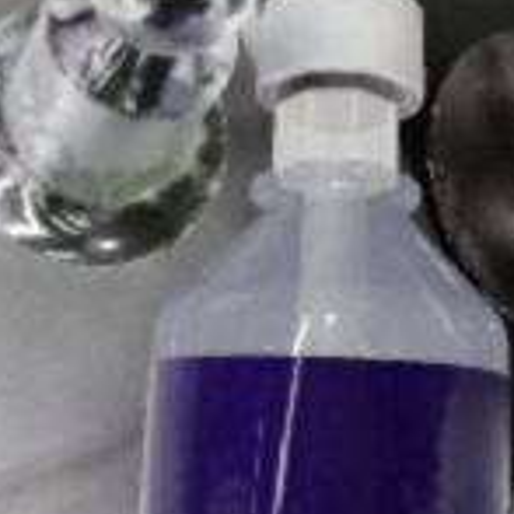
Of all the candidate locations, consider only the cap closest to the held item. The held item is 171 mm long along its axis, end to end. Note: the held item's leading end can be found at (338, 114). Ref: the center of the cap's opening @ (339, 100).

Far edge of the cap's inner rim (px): (338, 126)
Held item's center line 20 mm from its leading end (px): (333, 247)
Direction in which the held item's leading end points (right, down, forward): [0.04, -0.92, 0.39]
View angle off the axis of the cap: 67 deg
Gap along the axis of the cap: 1.2 mm
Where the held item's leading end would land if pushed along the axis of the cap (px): (338, 106)
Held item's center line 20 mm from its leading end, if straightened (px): (332, 247)
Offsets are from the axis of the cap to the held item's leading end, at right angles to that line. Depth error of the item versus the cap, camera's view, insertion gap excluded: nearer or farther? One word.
farther
